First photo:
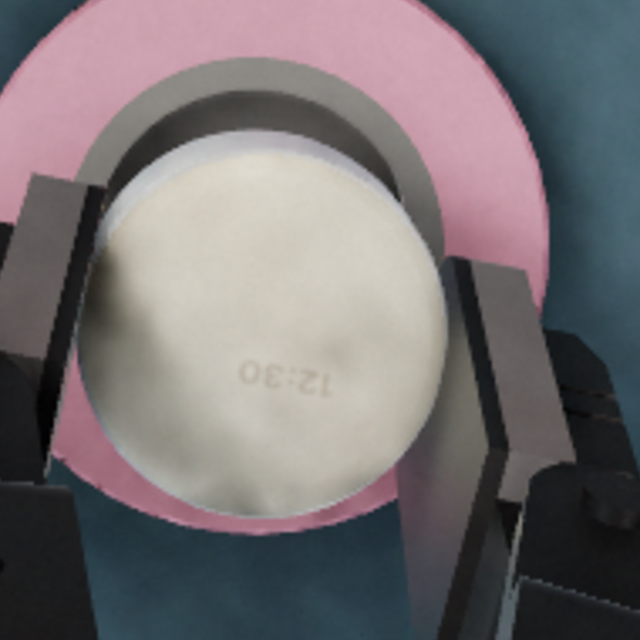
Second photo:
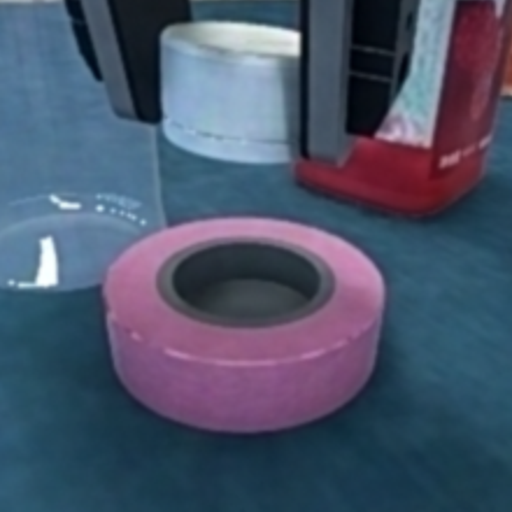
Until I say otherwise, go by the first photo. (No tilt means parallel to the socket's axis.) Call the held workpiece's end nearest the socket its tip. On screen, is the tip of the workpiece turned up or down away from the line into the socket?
down
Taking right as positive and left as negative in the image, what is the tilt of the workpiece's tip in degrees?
-2°
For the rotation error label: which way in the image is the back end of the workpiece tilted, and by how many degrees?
Right, 2°
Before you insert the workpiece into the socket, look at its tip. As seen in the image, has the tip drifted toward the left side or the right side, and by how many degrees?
The left side, 2 degrees
